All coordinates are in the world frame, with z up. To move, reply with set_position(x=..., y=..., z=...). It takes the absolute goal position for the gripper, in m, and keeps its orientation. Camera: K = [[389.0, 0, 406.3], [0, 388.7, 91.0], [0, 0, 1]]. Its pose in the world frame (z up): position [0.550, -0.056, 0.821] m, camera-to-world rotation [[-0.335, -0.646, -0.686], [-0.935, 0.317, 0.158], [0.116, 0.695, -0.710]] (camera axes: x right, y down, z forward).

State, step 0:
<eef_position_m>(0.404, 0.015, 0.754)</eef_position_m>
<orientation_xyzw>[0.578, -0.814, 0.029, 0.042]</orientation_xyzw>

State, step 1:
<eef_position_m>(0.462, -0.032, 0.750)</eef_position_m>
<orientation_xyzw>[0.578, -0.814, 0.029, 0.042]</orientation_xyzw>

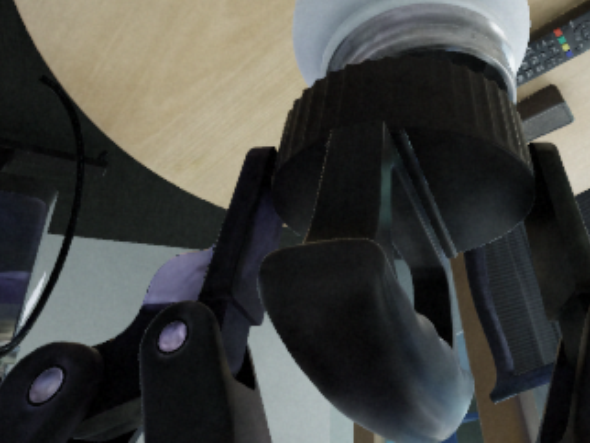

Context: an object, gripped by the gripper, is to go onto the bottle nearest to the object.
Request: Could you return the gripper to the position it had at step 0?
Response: set_position(x=0.404, y=0.015, z=0.754)

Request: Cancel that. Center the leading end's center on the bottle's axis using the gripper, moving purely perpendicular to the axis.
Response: set_position(x=0.458, y=-0.040, z=0.750)

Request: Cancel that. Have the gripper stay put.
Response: set_position(x=0.462, y=-0.032, z=0.750)
